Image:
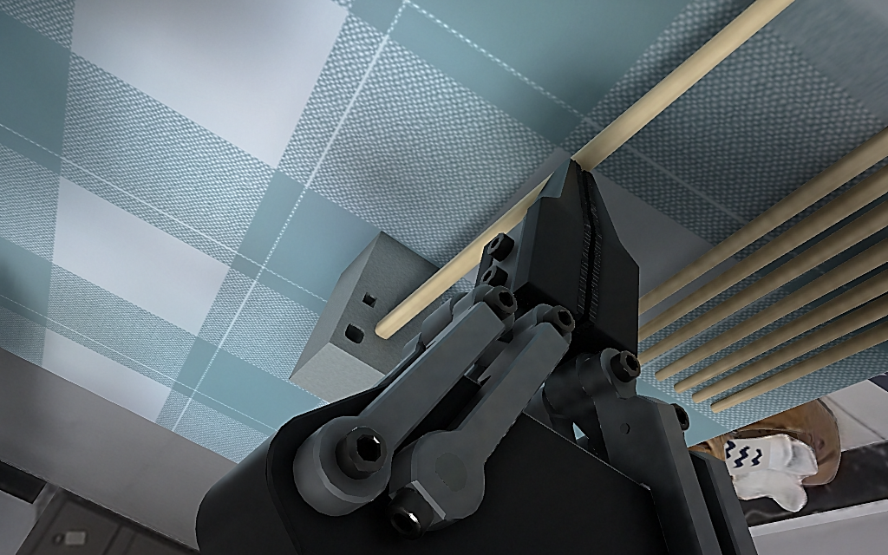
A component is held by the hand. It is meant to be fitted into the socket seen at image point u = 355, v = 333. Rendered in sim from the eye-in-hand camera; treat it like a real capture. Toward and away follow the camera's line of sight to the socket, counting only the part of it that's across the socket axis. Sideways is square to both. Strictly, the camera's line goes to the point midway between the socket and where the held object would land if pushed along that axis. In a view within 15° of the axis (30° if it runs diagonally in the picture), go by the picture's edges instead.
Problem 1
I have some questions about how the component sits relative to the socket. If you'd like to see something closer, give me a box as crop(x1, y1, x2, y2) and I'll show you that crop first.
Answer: crop(310, 260, 450, 400)
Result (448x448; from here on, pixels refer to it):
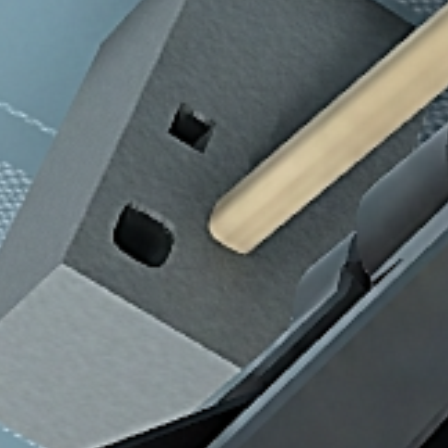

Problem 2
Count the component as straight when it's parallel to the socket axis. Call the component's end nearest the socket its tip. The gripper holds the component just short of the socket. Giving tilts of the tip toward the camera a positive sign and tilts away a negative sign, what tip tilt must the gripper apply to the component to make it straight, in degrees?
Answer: -6°

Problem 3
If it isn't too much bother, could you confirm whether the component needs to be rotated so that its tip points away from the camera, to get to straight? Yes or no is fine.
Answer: Yes

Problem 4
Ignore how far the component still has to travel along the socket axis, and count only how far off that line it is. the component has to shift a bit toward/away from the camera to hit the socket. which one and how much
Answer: toward, 8 mm

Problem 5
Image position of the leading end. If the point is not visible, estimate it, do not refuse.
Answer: (231, 228)

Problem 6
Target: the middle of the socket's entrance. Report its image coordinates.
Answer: (144, 234)

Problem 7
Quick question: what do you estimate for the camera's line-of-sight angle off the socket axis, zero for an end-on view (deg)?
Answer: 35°

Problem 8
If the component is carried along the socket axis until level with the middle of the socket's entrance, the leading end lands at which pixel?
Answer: (225, 233)
